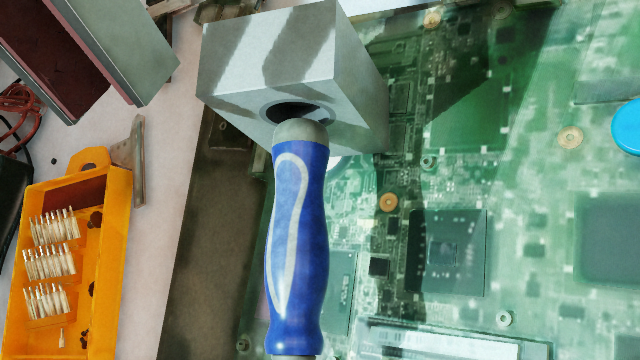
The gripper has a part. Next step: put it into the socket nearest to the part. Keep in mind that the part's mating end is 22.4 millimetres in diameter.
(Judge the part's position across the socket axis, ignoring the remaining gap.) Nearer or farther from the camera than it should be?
farther

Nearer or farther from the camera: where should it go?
nearer

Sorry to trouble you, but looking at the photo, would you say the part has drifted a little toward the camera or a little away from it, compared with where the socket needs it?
away

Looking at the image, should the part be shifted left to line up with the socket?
Yes

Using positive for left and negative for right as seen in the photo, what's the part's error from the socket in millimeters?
-1.7 mm
